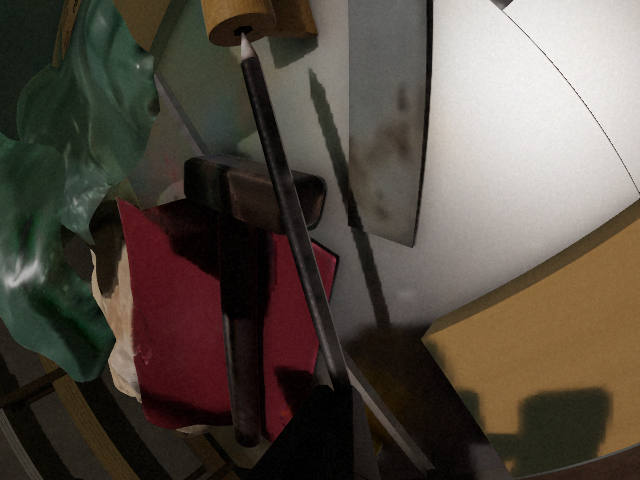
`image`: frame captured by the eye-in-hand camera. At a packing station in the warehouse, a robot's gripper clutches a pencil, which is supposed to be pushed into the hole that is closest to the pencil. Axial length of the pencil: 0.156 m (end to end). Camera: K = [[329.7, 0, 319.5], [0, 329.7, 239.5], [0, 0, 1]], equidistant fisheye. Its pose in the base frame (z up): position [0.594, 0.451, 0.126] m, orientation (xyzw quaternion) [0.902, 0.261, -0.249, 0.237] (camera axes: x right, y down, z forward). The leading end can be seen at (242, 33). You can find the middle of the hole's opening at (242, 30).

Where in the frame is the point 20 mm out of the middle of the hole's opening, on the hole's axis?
(253, 75)
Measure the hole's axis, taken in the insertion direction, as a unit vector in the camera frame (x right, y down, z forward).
[-0.25, -0.95, -0.19]
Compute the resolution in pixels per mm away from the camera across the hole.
1.1
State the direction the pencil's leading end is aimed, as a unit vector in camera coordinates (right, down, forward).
[-0.27, -0.96, -0.12]
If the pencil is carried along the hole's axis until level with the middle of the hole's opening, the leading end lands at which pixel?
(239, 19)
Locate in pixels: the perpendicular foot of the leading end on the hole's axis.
(245, 43)
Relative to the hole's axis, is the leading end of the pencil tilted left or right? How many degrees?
Left, 1 degree
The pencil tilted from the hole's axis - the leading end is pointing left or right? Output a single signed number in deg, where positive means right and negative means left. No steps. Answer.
-1
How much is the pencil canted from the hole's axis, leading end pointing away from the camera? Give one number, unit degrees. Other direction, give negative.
4
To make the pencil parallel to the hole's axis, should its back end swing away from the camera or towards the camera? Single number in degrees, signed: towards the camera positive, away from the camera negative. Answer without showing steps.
-4
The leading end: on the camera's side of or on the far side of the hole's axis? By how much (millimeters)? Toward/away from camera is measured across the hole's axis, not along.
Camera's side, 9 mm
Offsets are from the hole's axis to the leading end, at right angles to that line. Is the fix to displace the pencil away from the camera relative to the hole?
Yes
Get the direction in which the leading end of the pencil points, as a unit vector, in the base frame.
[-0.72, 0.69, -0.04]
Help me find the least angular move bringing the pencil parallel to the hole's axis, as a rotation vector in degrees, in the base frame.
[2, 2, -3]
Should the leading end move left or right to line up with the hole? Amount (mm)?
0 mm
